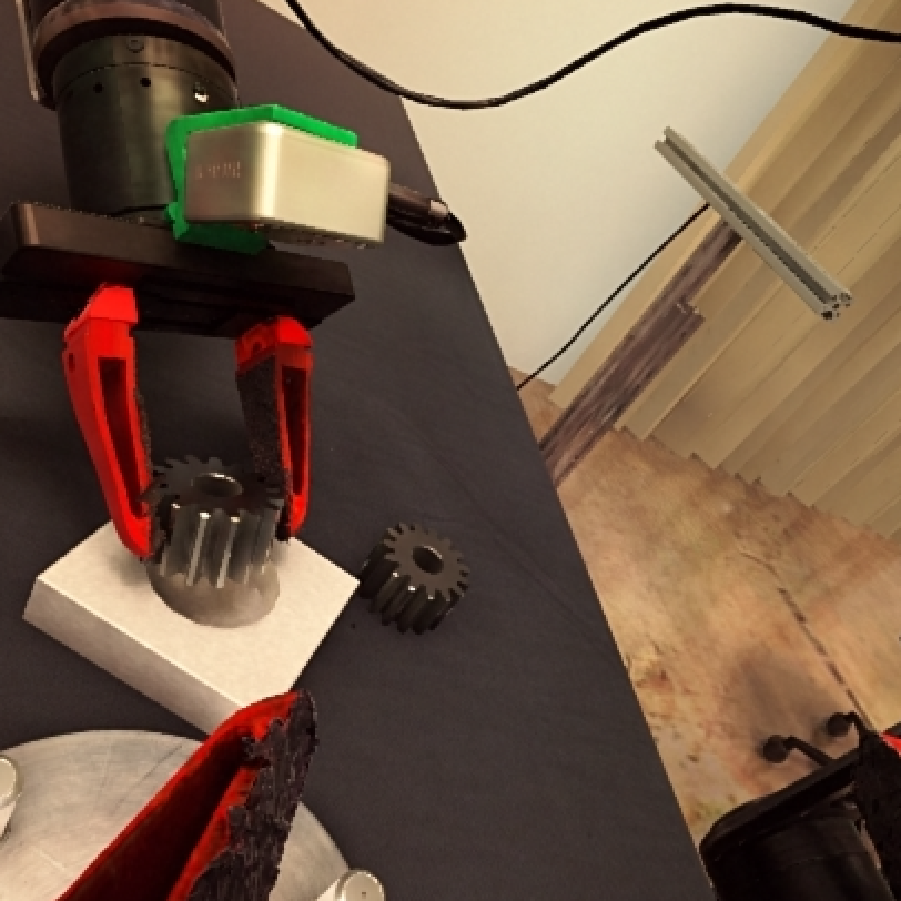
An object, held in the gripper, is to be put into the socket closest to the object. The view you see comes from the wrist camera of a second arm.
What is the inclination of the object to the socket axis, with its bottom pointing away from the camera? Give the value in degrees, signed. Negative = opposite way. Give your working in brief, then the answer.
Bottom at (202, 551)
20 mm back along its center line: (214, 499)
If it were straight, that would be at (223, 512)
The difference has a component of 10.1 px further from the camera
At about 2.15 px/mm, that's 10.1 / 2.15 = 4.7 mm
Its tail end leans asin(4.7 / 20) = 14° that way, so its bottom points nearer to the camera
Answer: -14
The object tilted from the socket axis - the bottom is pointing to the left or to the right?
Right
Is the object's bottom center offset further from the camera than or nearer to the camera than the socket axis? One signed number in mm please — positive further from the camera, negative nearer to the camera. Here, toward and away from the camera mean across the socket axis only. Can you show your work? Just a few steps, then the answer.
Bottom at (202, 551), socket at (216, 573)
Gap along the axis ≈ 7.4 mm
Pushed straight in, it lands at (195, 565)
Its miss has a component of 1.3 px nearer to the camera
Scale that way ≈ 2.23 px/mm
Offset = 1.3 / 2.23 = 0.6 mm
Answer: -0.6
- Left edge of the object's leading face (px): (135, 535)
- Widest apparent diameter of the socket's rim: 137 px
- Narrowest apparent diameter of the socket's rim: 99 px
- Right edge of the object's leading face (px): (266, 567)
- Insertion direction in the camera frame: [-0.54, 0.67, 0.51]
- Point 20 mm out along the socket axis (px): (237, 536)
